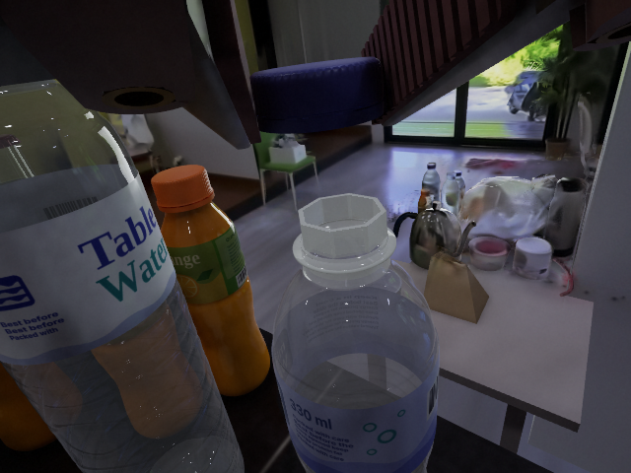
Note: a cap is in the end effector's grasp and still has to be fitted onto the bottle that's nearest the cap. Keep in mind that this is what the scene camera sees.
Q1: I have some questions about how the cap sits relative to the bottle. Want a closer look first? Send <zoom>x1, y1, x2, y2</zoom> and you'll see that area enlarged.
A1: <zoom>180, 0, 500, 320</zoom>
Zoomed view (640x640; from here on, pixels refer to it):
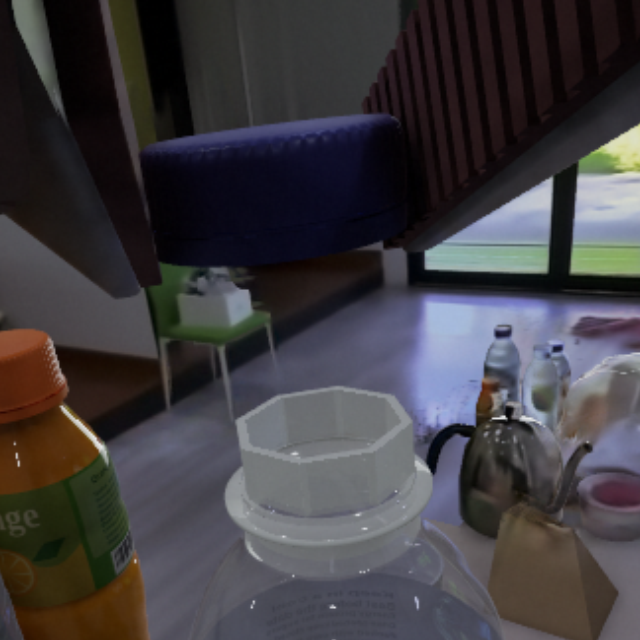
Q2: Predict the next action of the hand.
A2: Shift the cap 3.1 mm to the right and 3.2 mm away from the viewer. Then guide it straight on.
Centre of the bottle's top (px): (320,420)
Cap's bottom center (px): (278,236)
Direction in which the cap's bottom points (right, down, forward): [0.12, 0.88, 0.46]
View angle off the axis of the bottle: 65.4°
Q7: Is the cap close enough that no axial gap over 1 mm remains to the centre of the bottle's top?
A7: No
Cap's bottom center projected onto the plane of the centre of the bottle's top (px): (300,432)
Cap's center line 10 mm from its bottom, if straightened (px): (268,148)
